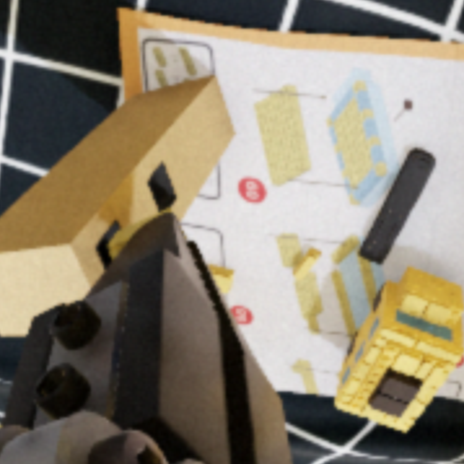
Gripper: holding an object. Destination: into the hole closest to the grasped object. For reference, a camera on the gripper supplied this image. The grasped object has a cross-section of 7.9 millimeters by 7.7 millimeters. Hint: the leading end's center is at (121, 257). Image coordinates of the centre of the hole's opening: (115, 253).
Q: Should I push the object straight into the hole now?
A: Not yet. Swing the object's rear end 14° down in the image and 3° towards the camera, pivoting on its leading end. Turn it 3° counterclockwise, as seen from its rear end. Shift the object 0.8 mm up in the image and 3.1 mm away from the camera. Then slide it straight in.

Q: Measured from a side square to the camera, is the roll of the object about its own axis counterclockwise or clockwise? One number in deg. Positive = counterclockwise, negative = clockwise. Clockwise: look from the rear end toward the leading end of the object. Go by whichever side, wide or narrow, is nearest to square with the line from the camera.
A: 19
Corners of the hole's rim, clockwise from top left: (116, 221), (133, 259), (114, 287), (96, 247)
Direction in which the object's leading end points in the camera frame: [-0.85, 0.36, 0.37]
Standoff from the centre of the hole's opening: 3.2 mm
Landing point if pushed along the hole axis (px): (107, 259)
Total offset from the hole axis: 3.2 mm
